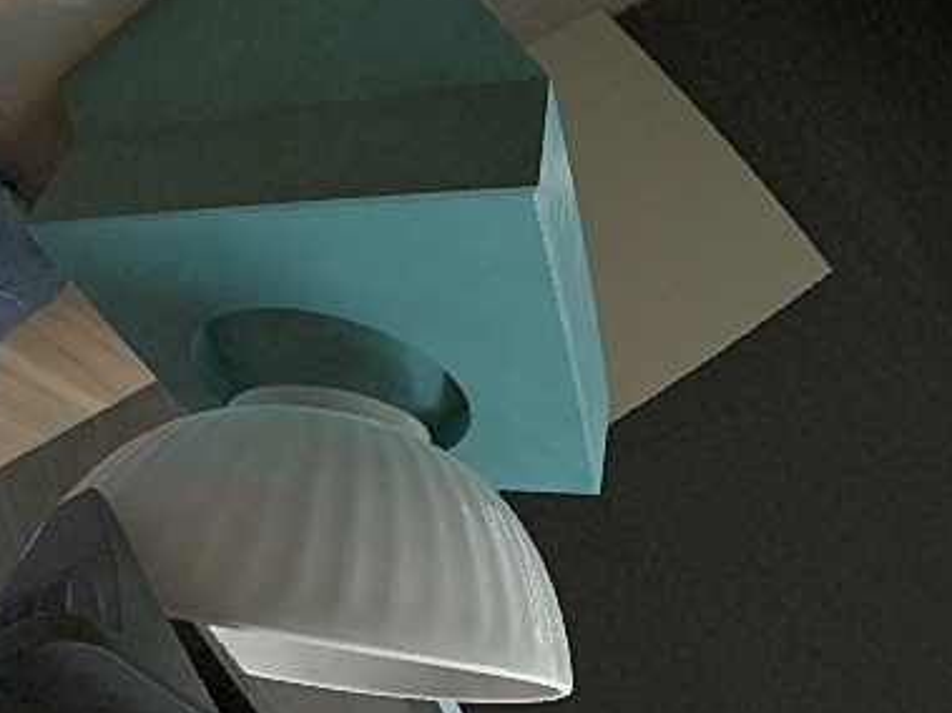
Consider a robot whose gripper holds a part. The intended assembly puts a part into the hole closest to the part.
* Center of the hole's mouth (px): [327, 395]
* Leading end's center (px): [327, 430]
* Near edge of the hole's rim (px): [349, 319]
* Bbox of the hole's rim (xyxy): [190, 307, 471, 462]
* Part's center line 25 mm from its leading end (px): [312, 517]
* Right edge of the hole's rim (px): [465, 435]
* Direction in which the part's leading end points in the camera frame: [0.18, -0.82, 0.54]
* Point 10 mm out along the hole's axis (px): [317, 426]
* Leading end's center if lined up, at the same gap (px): [319, 421]
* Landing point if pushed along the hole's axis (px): [335, 404]

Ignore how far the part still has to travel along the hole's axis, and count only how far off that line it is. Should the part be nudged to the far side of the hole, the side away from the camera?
No

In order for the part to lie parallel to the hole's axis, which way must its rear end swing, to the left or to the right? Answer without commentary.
Left

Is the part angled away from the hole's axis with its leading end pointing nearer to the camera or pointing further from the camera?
Nearer

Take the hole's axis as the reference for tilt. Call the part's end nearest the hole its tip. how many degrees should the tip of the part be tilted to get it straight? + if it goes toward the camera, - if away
-3°
